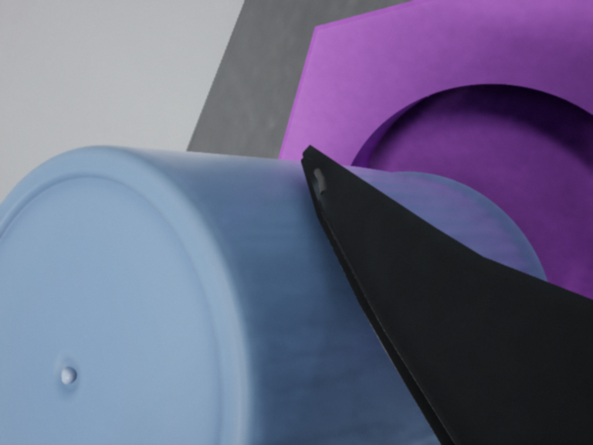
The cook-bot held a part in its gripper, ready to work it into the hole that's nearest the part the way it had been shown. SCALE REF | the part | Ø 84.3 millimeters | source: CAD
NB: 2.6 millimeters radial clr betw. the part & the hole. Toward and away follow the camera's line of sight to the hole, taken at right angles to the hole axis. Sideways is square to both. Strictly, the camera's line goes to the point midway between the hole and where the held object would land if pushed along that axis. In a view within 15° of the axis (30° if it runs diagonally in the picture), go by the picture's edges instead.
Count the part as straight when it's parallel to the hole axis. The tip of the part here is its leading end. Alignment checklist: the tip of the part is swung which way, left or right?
right

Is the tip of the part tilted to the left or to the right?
The tip is tilted to the right.

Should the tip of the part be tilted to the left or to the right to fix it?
The tip should be tilted to the left.

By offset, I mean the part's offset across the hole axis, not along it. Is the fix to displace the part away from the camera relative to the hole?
No

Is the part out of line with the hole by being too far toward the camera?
No

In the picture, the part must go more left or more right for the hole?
More right

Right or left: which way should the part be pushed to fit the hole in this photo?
It should be pushed to the right.

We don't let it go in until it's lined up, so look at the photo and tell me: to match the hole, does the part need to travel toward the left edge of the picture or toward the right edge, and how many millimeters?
Toward the right edge, 9.7 mm

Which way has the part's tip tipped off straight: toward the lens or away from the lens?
Away from the lens, by 17°.

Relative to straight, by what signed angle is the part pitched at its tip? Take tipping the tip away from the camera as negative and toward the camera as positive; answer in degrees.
-17°
